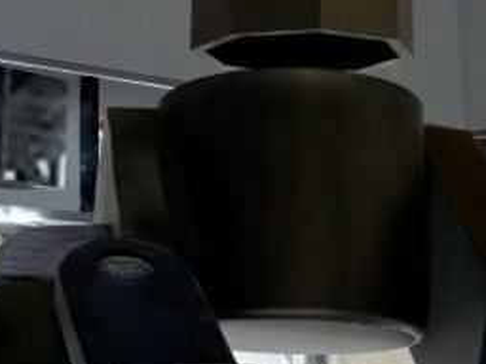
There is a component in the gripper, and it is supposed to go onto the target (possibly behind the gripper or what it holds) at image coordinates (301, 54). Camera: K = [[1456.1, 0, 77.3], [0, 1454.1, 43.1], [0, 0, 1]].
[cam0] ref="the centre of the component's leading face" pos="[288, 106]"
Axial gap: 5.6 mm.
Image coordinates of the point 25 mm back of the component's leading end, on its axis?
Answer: [287, 325]

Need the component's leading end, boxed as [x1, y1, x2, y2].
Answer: [158, 65, 423, 141]

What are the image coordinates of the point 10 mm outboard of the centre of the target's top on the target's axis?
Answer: [301, 141]

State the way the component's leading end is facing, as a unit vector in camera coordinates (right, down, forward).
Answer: [0.05, -0.95, 0.32]

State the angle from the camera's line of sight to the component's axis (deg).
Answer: 73°

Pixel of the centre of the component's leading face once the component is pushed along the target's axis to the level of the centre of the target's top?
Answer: [288, 59]

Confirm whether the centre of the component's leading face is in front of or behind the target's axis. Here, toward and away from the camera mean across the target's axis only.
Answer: behind

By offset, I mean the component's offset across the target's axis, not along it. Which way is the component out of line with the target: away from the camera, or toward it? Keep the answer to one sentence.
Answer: It is out of line away from the camera.

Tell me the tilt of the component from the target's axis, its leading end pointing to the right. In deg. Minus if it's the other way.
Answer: 0

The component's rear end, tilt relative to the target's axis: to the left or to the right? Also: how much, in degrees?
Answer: 0°

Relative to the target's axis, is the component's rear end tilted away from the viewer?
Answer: no

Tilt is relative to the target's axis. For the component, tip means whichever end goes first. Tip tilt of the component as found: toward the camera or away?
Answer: As found, the tip is tilted 7° away from the camera.

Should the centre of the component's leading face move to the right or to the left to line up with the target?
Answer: right

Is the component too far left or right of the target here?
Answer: left

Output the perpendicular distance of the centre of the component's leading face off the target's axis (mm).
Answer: 3.1 mm
